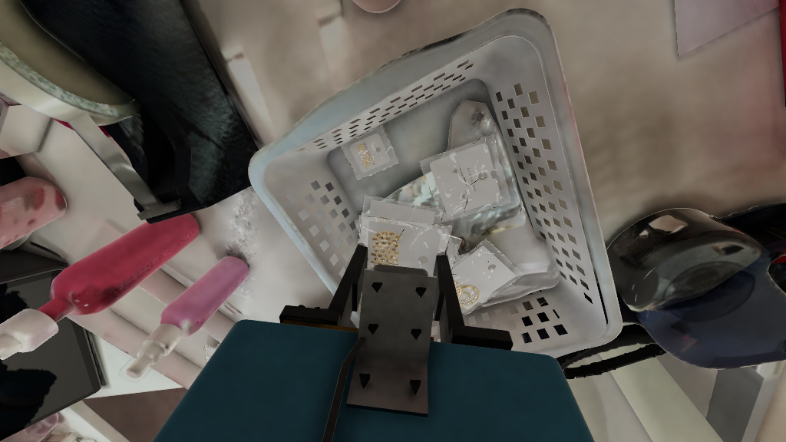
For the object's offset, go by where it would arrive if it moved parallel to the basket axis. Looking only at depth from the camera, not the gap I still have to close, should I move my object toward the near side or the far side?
Toward the far side.
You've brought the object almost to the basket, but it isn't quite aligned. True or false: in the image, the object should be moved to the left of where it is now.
False
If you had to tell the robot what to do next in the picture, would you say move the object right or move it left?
I'd say move it right.
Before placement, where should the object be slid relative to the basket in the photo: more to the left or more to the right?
It should be slid more to the right.
